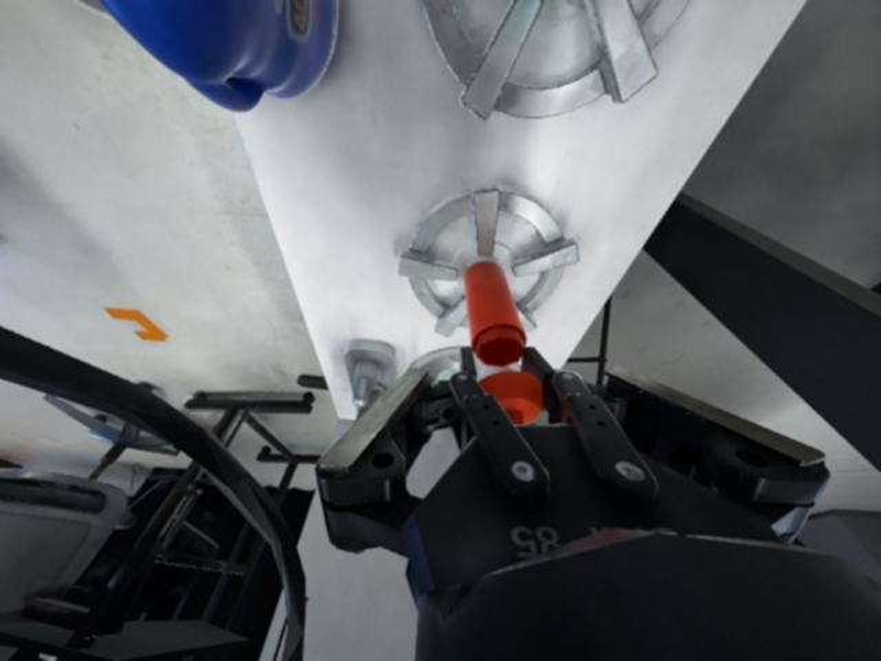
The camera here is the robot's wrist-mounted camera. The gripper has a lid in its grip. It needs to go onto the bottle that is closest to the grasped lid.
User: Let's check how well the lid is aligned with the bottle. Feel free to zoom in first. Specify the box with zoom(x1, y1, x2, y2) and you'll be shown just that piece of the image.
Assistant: zoom(430, 310, 570, 450)
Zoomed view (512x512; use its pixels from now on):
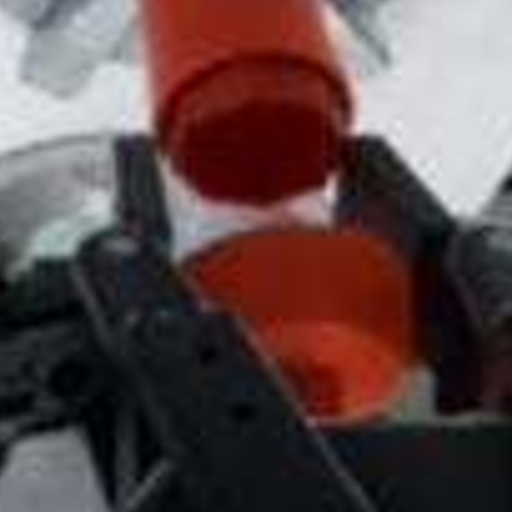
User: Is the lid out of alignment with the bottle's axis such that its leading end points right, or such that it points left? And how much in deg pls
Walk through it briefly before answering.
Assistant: Leading end at (278, 297)
10 mm back along its center line: (290, 362)
If it were straight, that would be at (288, 362)
The difference has a component of 1.9 px right
At about 7.64 px/mm, that's 1.9 / 7.64 = 0.2 mm
Its back end leans asin(0.2 / 10) = 1° that way, so its leading end points left
So: 1° left
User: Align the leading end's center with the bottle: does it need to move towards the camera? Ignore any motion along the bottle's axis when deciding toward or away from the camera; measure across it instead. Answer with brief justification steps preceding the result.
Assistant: Leading end at (278, 297), bottle at (259, 158)
Gap along the axis ≈ 30.5 mm
Pushed straight on, it lands at (253, 137)
Its miss has a component of 21.5 px towards the camera
Scale that way ≈ 3.98 px/mm
Offset = 21.5 / 3.98 = 5.4 mm
So: no
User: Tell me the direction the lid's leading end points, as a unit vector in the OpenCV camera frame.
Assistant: [0.02, -0.70, 0.72]
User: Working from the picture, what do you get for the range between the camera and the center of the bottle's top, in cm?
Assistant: 16.9 cm
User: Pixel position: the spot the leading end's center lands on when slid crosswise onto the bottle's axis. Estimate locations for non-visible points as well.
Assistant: (284, 318)
